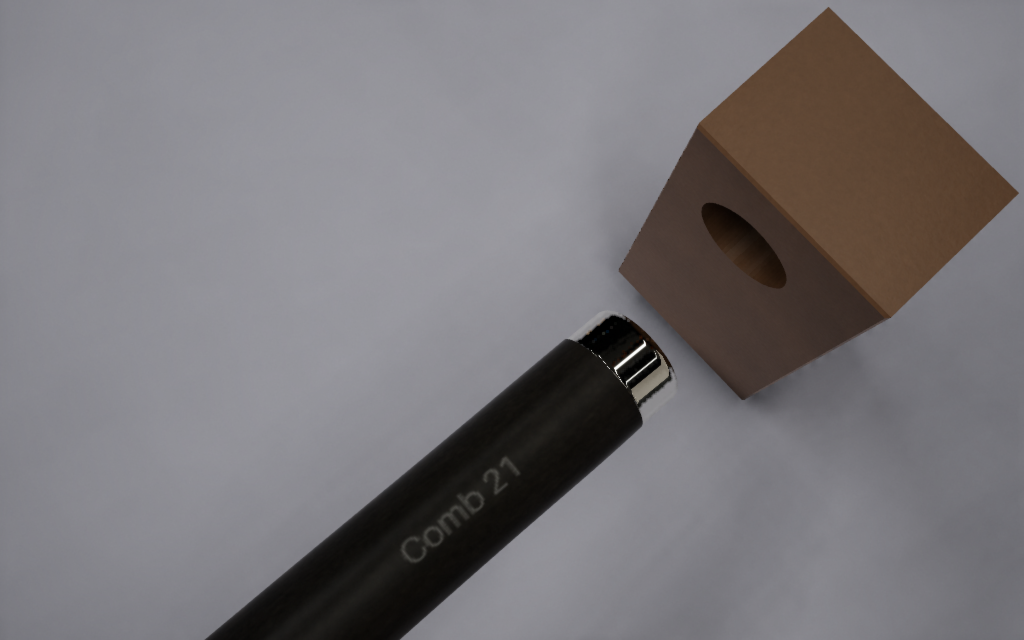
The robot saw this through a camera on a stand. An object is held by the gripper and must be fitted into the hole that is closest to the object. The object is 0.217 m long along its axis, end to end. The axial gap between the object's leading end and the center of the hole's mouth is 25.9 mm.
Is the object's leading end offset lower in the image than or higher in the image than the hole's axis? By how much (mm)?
Lower, 1.2 mm
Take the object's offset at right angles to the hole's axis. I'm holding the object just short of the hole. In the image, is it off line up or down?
down
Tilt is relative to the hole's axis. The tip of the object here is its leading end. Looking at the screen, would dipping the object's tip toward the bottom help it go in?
No
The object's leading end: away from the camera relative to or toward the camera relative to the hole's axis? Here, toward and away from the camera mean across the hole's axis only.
Toward
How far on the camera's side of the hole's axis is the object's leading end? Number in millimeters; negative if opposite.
3.1
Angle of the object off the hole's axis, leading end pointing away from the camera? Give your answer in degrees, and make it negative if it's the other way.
7
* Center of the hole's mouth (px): (743, 245)
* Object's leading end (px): (642, 349)
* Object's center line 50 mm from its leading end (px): (409, 549)
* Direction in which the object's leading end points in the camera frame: [0.75, -0.61, 0.28]
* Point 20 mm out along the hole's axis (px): (659, 323)
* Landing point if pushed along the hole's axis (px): (752, 247)
